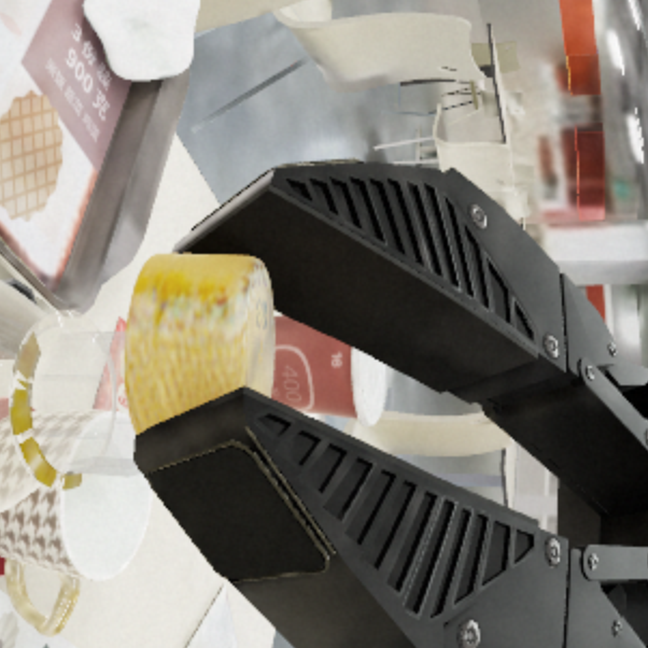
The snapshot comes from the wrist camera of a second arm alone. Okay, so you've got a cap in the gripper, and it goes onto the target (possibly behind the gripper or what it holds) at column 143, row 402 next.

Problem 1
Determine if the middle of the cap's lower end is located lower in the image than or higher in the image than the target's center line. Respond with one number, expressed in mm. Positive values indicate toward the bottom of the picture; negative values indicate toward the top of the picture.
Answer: -8.2

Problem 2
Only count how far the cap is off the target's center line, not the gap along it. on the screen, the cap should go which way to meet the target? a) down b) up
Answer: a

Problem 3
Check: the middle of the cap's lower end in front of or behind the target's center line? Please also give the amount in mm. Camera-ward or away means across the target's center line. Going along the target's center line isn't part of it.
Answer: 6.1 mm in front

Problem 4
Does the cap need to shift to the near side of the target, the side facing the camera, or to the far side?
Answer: far

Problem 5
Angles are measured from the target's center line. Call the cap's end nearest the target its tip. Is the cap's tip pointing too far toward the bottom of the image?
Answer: No

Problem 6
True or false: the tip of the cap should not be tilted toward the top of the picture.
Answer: True

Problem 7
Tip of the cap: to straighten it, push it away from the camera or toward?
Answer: Away

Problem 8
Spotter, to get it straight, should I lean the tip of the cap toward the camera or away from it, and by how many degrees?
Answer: Away from the camera, 12°
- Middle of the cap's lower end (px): (155, 351)
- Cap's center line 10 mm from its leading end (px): (218, 353)
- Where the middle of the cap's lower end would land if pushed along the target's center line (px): (125, 351)
